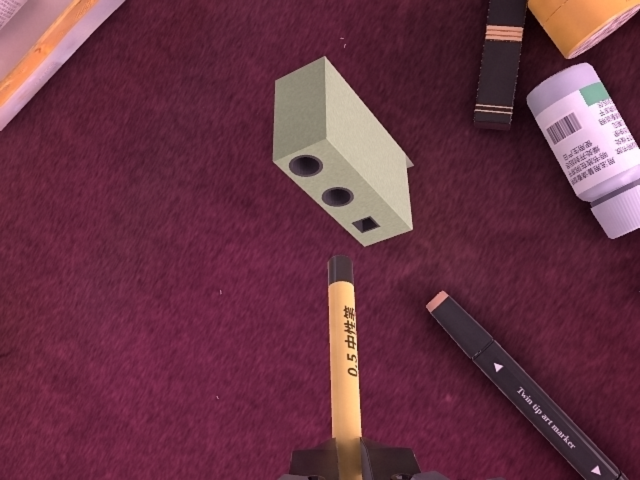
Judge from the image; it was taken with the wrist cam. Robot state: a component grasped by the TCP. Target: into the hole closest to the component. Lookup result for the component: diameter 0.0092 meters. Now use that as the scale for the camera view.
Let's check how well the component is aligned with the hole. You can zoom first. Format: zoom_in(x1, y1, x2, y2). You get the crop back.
zoom_in(200, 100, 430, 330)
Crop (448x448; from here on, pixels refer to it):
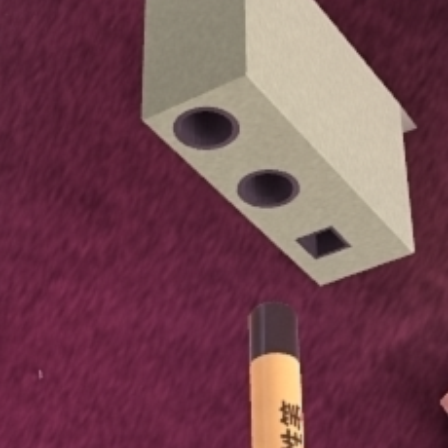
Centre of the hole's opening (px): (268, 189)
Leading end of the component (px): (272, 312)
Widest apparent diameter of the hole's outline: 50 px
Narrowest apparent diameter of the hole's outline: 31 px
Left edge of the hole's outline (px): (242, 189)
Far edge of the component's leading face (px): (273, 326)
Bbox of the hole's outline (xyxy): [242, 173, 293, 204]
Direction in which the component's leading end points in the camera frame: [-0.02, -0.81, 0.58]

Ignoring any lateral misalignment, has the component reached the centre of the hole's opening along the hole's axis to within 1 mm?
No
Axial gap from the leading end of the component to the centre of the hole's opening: 32.8 mm
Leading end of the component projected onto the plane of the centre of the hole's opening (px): (268, 176)

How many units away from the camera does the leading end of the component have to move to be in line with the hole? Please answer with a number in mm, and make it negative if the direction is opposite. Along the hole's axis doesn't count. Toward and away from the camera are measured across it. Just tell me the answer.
4.1

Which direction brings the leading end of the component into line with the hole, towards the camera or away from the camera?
Away

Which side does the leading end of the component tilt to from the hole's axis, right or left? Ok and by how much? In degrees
0 deg
